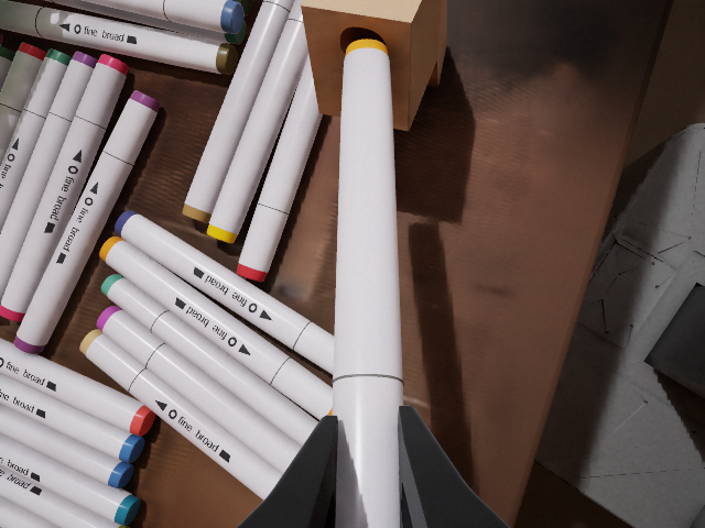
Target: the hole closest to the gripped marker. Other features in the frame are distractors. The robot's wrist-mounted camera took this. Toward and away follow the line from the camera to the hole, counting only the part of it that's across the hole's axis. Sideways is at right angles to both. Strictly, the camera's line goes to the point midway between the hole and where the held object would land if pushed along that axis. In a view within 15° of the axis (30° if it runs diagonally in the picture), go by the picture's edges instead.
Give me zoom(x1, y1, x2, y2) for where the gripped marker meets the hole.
zoom(220, 0, 420, 200)
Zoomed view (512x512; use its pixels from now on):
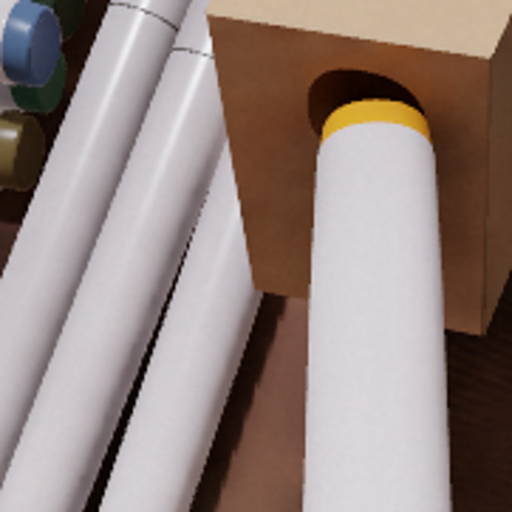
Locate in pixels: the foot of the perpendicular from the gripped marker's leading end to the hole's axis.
(359, 133)
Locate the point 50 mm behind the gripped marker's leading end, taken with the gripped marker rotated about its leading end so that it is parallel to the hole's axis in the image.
(237, 417)
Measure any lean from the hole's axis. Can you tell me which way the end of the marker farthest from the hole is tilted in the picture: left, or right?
Right
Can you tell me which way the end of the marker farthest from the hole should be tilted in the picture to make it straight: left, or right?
Left
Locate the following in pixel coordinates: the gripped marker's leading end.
(375, 137)
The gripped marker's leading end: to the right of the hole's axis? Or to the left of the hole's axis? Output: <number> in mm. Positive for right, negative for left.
2.1
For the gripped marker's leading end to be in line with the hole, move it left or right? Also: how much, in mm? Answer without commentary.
Left, 2.1 mm
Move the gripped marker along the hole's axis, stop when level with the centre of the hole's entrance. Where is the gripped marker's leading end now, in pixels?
(382, 123)
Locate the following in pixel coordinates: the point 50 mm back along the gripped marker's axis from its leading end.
(376, 430)
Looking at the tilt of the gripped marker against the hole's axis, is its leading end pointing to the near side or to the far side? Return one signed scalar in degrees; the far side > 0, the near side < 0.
8
